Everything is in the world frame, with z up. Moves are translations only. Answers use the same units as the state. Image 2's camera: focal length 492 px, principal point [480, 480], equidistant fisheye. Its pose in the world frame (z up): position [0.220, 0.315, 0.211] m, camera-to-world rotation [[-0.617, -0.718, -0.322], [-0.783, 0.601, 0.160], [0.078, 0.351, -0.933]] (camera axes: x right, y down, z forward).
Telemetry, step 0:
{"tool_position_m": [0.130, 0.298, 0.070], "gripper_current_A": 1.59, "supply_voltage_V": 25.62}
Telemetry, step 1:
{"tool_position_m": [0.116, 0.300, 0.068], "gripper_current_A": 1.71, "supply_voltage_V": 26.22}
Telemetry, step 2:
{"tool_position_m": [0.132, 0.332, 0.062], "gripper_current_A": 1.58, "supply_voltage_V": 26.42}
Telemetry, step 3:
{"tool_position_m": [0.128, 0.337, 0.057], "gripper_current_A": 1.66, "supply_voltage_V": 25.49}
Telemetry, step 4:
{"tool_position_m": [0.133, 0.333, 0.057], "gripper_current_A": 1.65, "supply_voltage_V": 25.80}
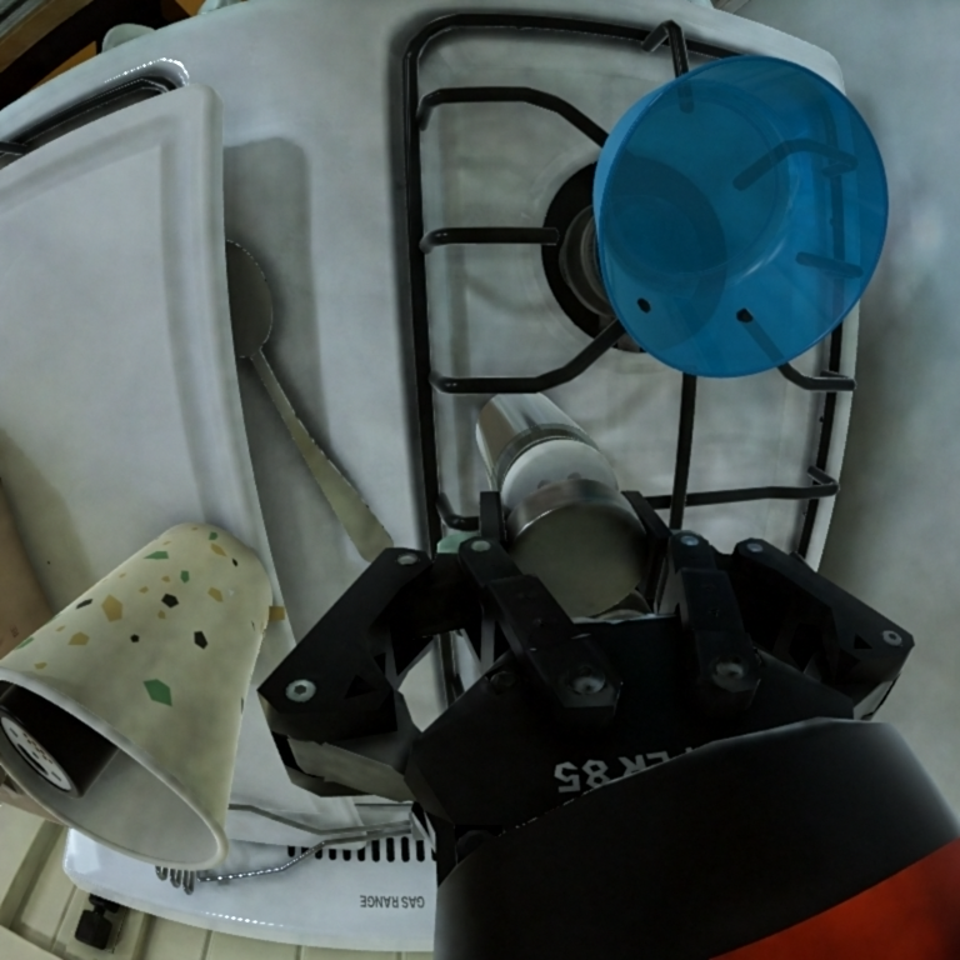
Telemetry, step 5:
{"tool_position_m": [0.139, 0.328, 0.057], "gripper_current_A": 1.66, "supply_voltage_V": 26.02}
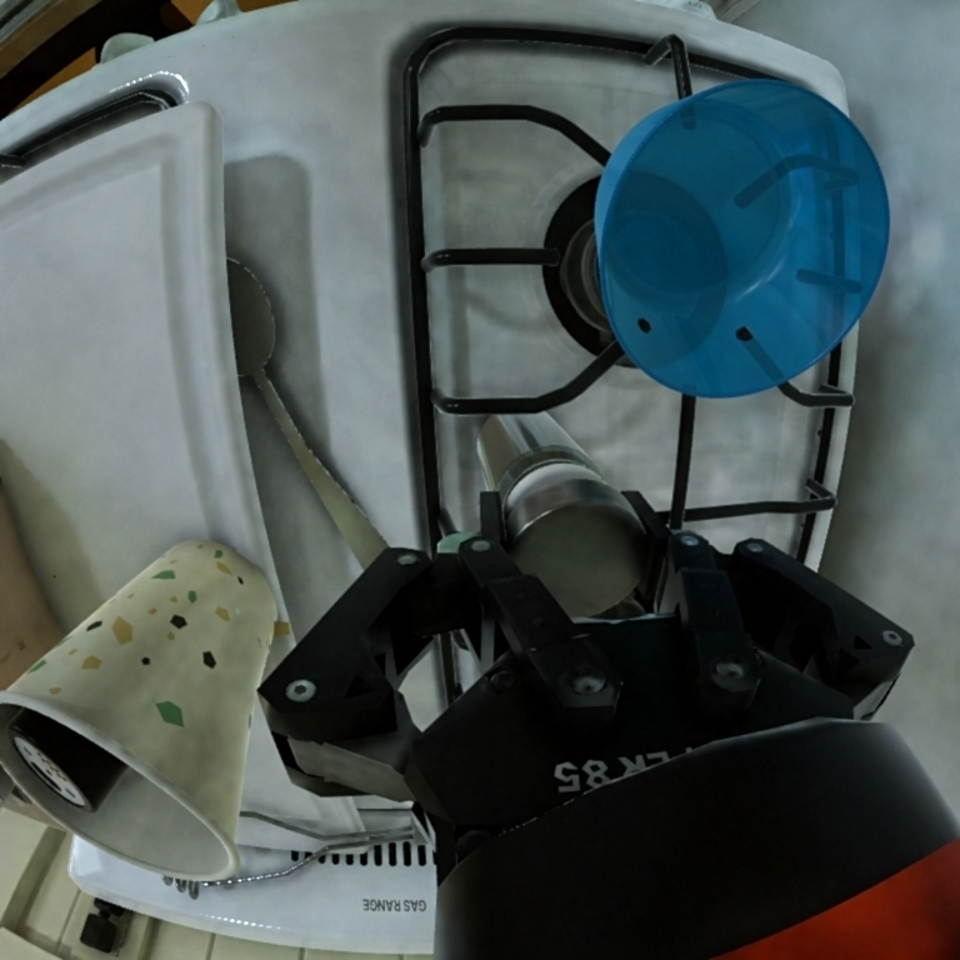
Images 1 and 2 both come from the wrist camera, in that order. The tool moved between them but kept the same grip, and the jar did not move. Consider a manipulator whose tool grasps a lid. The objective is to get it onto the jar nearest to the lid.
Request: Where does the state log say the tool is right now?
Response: [0.139, 0.328, 0.057]
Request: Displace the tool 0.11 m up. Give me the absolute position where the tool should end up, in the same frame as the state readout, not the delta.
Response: [0.139, 0.328, 0.167]
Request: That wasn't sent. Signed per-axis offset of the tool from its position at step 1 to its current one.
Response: [0.023, 0.028, -0.011]
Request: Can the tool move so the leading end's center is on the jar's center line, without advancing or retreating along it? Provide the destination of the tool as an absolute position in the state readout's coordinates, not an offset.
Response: [0.139, 0.328, 0.057]
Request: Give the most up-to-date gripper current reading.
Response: 1.66 A
